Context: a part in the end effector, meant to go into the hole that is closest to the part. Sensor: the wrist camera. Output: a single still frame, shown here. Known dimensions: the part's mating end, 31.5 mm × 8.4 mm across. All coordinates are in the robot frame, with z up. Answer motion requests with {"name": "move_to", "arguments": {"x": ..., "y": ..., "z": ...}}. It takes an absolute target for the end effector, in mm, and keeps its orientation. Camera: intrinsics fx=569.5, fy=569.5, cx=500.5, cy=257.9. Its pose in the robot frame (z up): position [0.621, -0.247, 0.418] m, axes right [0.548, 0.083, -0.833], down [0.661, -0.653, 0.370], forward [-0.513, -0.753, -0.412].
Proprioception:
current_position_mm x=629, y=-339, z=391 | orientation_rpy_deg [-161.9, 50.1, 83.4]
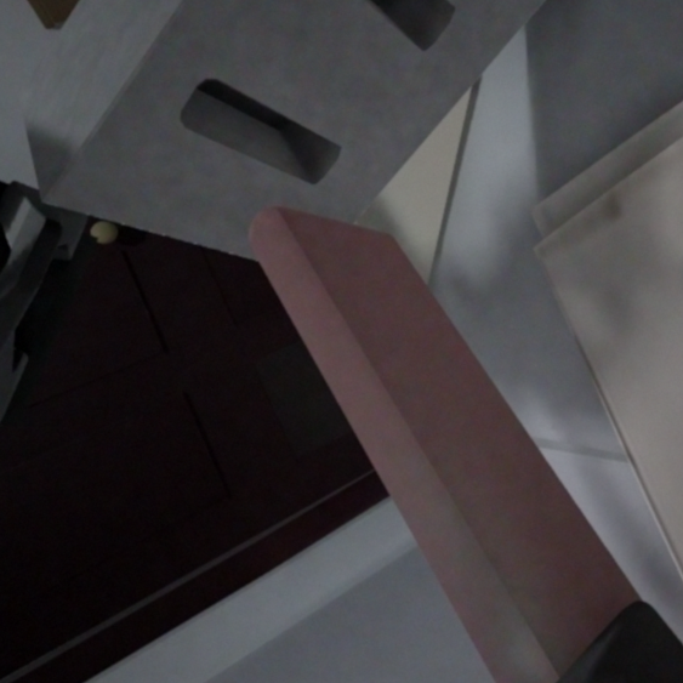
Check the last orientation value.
[-161.9, 50.1, 83.4]

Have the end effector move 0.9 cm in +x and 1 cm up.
{"name": "move_to", "arguments": {"x": 638, "y": -339, "z": 401}}
